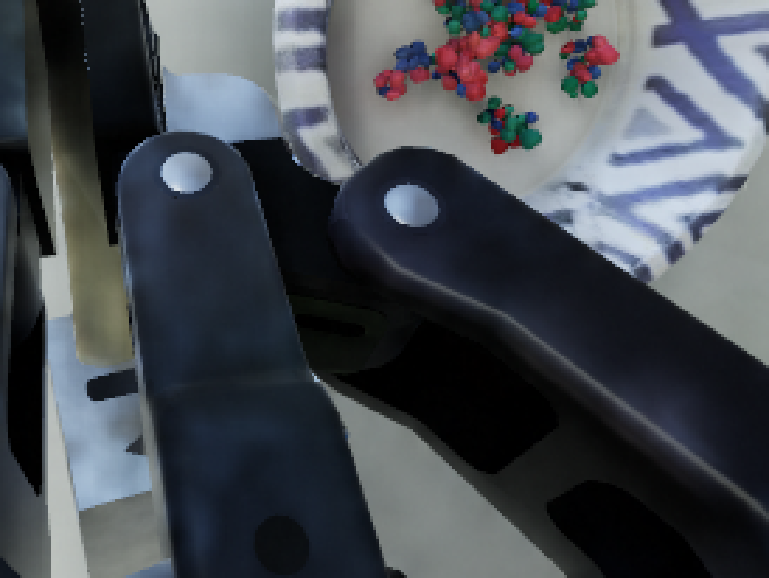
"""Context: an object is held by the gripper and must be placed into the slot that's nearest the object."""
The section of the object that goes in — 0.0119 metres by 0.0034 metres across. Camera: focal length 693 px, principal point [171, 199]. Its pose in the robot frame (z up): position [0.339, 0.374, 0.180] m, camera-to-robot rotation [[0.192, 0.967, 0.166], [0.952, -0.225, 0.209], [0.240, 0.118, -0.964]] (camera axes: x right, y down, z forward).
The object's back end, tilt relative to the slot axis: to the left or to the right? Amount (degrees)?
1 deg left

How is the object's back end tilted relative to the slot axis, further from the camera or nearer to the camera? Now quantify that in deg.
9 deg further

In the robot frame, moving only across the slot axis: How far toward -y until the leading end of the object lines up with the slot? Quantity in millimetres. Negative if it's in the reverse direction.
-2.6

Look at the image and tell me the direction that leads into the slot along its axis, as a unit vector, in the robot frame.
[0.82, -0.04, -0.57]

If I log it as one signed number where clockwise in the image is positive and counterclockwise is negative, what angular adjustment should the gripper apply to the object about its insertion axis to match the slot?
-11°

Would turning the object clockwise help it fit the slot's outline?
No.

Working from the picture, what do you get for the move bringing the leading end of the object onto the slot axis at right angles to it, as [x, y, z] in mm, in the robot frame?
[-1.3, 2.6, -2.0]

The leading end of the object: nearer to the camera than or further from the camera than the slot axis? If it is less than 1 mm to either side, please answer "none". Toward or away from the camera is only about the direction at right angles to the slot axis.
nearer
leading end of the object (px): [108, 363]
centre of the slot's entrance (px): [120, 383]
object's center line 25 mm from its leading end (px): [99, 263]
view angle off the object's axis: 44 deg
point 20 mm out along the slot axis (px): [116, 325]
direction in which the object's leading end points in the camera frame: [0.02, 0.84, 0.55]
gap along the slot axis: 11.8 mm
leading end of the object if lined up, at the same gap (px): [118, 350]
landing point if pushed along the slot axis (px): [111, 396]
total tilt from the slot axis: 9 deg
